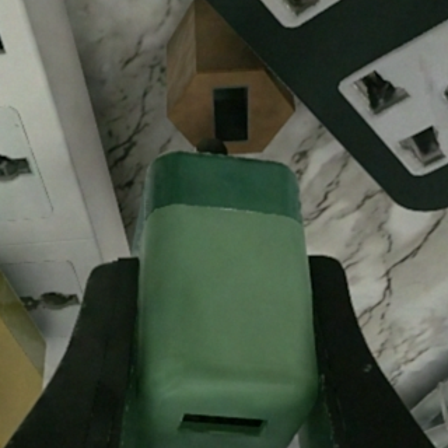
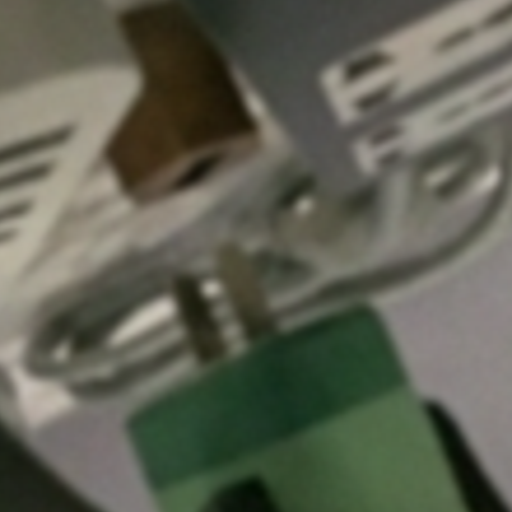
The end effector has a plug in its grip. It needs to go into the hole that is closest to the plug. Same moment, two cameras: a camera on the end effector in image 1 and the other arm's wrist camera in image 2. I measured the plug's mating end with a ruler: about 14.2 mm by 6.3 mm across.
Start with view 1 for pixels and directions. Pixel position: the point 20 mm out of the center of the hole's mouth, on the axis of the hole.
(235, 186)
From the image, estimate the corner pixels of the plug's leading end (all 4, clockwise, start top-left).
(198, 135), (225, 139), (210, 187), (185, 185)
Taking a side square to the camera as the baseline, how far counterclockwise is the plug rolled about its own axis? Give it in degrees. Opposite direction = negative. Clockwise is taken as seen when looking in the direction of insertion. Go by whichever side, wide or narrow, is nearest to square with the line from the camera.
-11.7
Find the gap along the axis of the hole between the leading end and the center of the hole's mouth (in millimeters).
13.0 mm
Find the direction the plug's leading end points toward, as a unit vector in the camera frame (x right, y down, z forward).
[0.00, -0.81, 0.59]
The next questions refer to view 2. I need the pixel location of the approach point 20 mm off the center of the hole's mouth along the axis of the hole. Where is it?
(250, 288)
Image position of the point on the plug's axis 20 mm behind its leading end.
(252, 380)
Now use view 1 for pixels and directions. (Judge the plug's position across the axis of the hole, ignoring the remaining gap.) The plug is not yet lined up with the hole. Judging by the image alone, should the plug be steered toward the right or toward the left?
Toward the right
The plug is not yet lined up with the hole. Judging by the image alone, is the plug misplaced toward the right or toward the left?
Toward the left
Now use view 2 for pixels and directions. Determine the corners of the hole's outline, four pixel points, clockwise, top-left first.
(195, 159), (233, 147), (198, 183), (162, 195)
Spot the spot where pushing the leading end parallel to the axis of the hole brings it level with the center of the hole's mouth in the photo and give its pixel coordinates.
(165, 183)
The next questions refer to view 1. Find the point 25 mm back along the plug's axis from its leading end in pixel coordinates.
(207, 262)
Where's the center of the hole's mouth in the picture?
(231, 115)
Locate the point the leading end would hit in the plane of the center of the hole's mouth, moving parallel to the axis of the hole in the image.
(203, 117)
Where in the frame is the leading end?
(204, 162)
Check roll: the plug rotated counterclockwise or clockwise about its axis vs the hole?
Clockwise
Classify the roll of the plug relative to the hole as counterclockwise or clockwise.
Clockwise
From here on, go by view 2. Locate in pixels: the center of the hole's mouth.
(197, 171)
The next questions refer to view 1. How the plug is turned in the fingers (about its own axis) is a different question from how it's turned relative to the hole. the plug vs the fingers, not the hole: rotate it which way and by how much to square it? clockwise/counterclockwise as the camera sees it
counterclockwise, 10.9°
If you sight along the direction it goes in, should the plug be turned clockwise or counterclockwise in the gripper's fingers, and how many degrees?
Counterclockwise, 10.9 degrees
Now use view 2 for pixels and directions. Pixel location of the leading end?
(200, 259)
